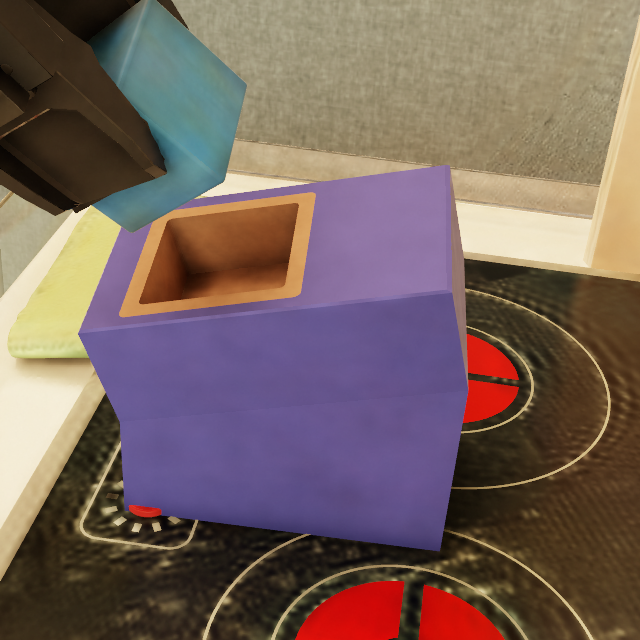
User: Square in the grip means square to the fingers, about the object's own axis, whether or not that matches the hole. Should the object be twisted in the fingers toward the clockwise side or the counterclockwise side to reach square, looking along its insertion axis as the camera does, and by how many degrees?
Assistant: the counterclockwise side, 7.7 degrees

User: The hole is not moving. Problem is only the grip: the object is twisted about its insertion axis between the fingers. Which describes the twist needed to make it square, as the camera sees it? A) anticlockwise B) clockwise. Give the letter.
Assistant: A

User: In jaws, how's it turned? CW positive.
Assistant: +7.7°

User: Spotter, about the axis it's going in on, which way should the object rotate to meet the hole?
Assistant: Counterclockwise

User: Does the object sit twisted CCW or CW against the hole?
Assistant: It sits twisted 8.7° CW.

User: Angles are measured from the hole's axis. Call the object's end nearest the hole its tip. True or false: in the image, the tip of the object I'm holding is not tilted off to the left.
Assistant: True

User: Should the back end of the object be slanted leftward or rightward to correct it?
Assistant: It should be slanted rightward.
